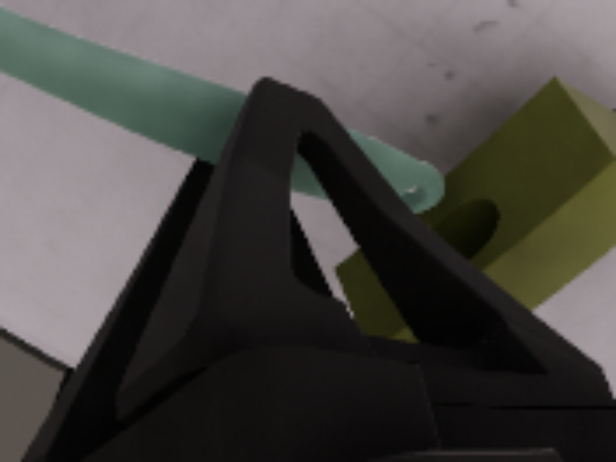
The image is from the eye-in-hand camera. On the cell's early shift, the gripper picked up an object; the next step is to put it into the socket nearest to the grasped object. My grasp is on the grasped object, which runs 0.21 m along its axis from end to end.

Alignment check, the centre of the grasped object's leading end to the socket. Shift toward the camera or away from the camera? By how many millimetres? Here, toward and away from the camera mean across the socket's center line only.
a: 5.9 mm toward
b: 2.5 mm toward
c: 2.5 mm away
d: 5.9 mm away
a
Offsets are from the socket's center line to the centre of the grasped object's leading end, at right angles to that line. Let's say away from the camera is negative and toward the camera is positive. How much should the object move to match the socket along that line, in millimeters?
+5.9 mm
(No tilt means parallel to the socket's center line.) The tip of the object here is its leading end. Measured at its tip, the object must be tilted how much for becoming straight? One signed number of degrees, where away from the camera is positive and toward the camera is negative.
+12°
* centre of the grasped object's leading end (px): x=438, y=197
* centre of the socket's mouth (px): x=458, y=237
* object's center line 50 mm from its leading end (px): x=248, y=136
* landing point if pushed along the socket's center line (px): x=447, y=199
